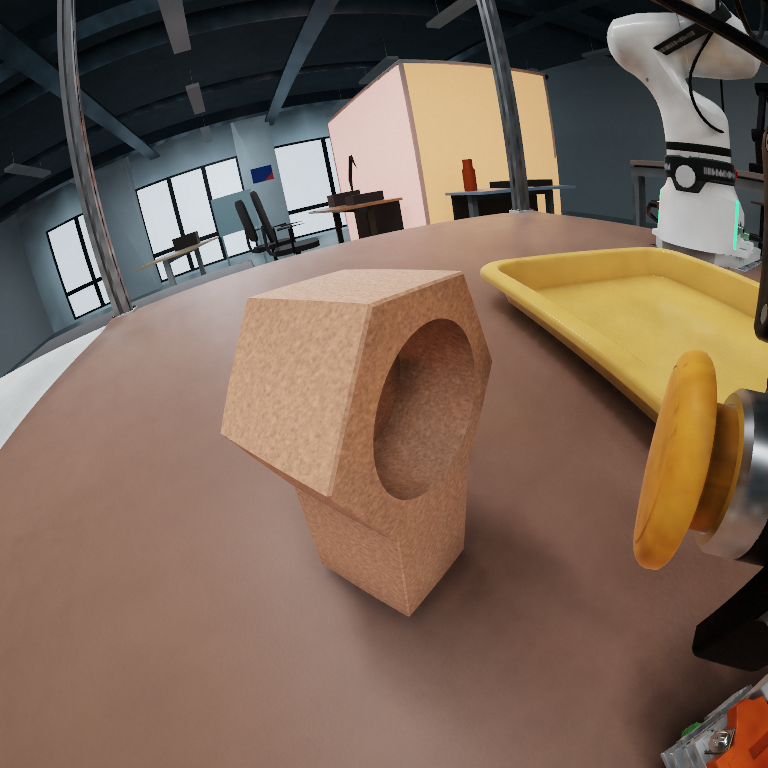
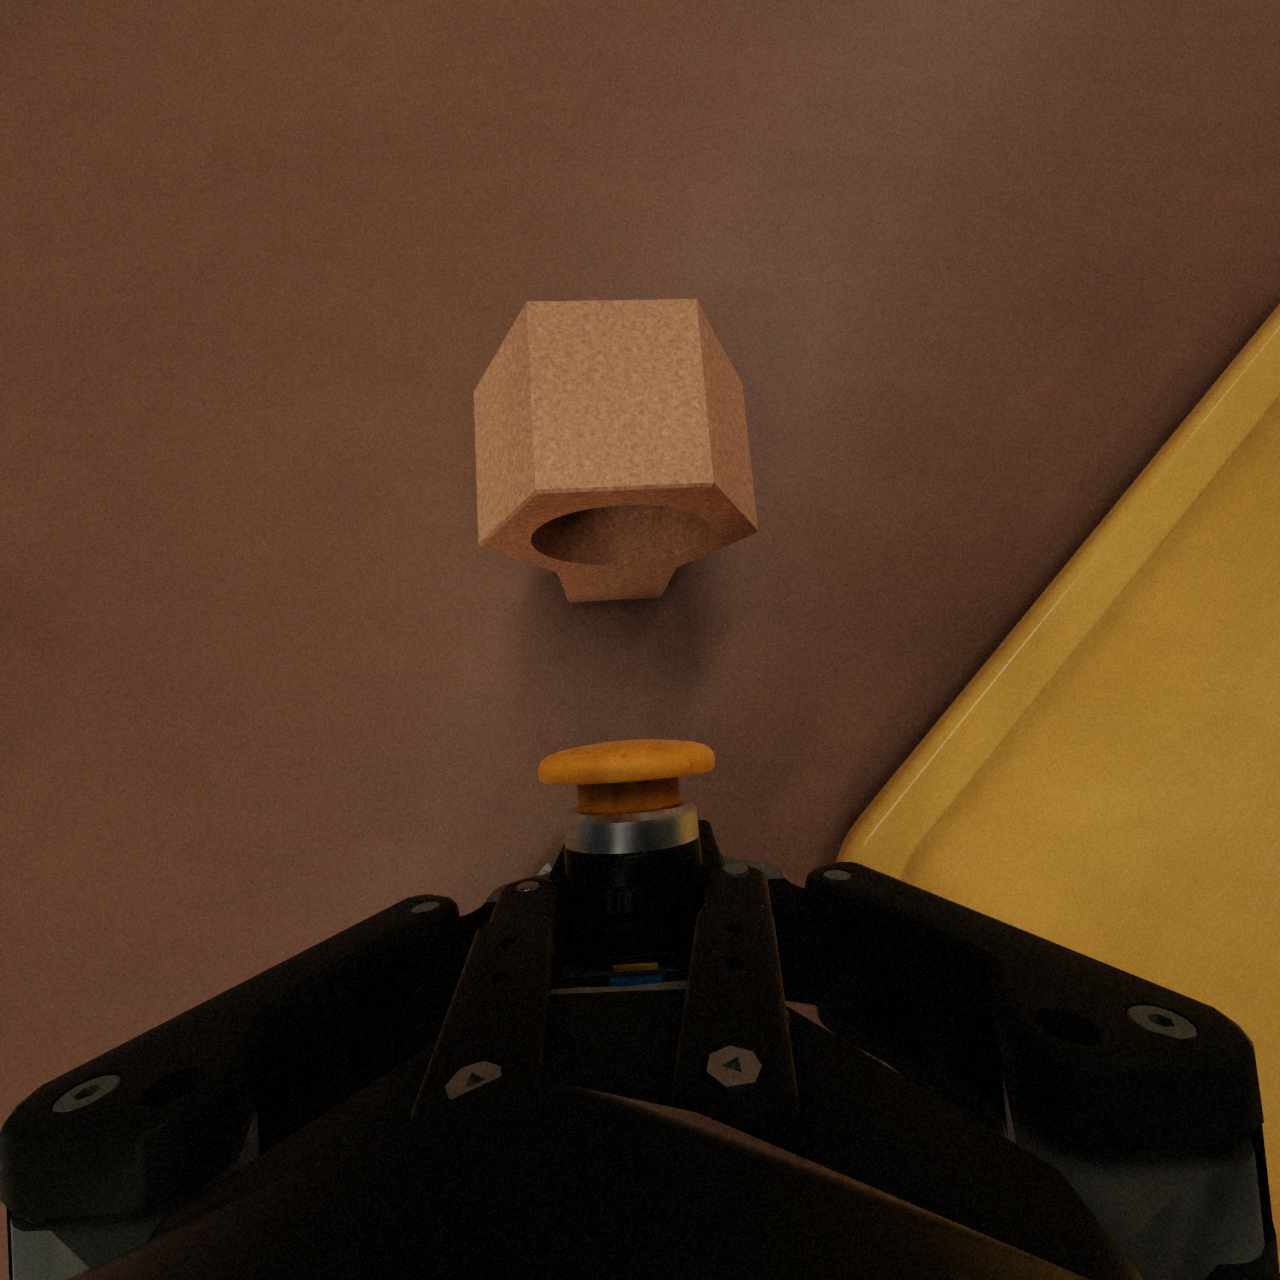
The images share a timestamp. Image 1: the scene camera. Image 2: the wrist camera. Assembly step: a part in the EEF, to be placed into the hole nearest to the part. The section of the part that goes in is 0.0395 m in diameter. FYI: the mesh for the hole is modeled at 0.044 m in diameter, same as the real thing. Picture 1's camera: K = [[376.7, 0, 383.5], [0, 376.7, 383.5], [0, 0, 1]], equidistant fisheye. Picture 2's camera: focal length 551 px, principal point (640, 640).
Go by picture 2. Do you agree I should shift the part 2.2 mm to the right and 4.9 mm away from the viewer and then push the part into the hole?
Yes. It's already straight, so go ahead.
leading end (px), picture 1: (649, 454)
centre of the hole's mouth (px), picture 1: (433, 412)
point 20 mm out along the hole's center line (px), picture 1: (512, 433)
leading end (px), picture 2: (625, 740)
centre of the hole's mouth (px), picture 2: (621, 539)
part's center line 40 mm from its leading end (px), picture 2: (638, 928)
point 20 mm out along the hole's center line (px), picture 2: (626, 618)
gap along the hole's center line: 48.9 mm
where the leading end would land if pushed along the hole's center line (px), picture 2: (611, 533)
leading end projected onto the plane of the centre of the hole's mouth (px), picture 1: (427, 398)
